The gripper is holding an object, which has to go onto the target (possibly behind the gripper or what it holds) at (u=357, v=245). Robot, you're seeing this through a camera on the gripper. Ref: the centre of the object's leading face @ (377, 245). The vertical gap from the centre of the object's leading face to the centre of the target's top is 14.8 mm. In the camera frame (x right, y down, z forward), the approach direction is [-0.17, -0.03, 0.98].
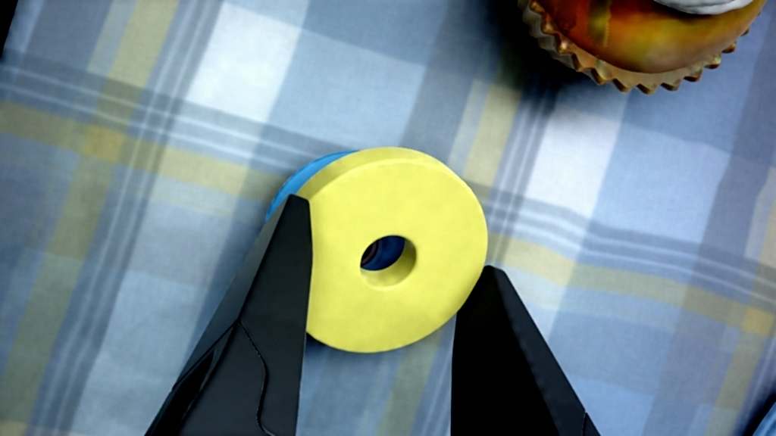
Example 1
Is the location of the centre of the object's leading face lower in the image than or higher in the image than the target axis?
Higher

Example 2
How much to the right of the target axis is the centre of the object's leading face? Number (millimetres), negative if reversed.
2

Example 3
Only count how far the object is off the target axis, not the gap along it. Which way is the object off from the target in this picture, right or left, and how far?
Right, 2 mm

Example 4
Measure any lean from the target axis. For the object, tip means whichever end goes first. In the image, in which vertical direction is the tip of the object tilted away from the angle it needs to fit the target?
Up

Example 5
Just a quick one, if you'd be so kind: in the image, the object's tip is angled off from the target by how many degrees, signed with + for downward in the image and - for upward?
-23°

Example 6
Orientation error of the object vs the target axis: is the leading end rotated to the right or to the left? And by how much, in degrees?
Left, 9°
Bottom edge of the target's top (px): (358, 340)
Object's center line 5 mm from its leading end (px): (384, 256)
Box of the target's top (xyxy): [261, 150, 449, 339]
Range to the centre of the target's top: 15.7 cm
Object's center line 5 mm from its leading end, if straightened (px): (381, 246)
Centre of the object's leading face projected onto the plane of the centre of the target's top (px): (367, 240)
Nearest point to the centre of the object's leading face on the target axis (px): (366, 250)
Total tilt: 25°
